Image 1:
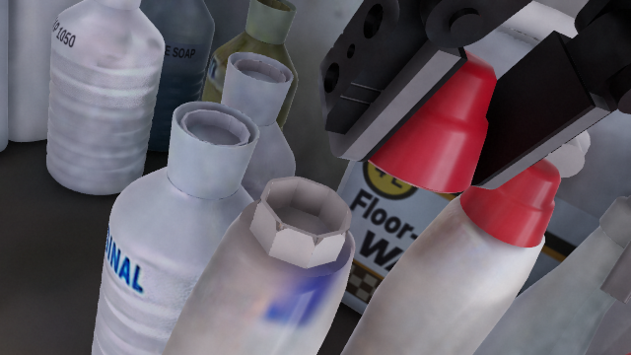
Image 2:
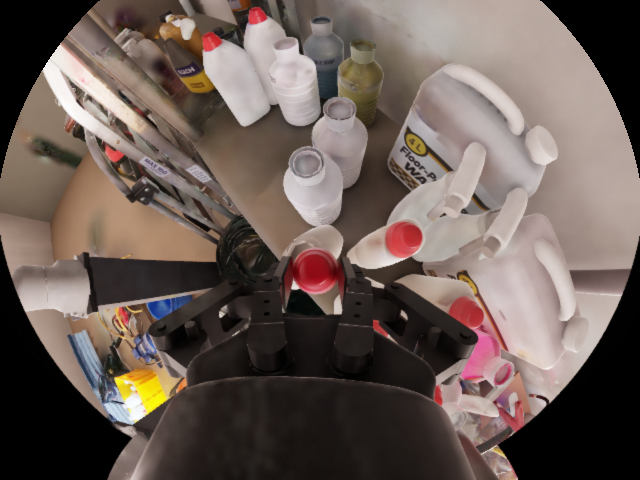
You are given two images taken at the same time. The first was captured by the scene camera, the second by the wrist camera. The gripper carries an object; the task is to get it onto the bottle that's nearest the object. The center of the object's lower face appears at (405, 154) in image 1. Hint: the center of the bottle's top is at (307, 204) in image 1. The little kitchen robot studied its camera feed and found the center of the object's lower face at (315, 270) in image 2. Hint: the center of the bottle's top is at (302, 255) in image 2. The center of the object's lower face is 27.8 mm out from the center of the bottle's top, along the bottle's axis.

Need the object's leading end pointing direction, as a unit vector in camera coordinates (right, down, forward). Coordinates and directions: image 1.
[-0.36, 0.82, 0.45]
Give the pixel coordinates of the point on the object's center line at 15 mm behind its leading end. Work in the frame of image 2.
(314, 270)
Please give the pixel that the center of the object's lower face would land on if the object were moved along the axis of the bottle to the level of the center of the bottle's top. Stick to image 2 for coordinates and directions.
(318, 269)
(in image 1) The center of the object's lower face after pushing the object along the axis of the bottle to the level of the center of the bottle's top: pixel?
(365, 234)
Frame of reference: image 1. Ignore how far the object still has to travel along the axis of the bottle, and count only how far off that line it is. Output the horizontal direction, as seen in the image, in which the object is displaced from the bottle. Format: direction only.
right
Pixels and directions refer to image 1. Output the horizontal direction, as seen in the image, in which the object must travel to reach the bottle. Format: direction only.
left
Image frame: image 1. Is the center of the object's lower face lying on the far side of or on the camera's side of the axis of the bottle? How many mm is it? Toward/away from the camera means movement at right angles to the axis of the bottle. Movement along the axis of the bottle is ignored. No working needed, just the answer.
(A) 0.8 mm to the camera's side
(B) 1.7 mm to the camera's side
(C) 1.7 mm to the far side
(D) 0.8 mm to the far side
B
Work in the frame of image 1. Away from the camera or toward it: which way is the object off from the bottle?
toward
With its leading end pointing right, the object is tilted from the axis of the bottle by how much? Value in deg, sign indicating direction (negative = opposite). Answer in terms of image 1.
-1
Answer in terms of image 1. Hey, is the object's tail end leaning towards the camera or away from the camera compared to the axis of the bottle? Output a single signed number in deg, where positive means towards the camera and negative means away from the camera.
-5
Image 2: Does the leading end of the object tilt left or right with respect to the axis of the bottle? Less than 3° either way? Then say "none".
left
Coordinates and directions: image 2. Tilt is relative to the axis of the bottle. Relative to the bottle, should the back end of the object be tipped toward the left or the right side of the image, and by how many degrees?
Toward the left side, 4 degrees
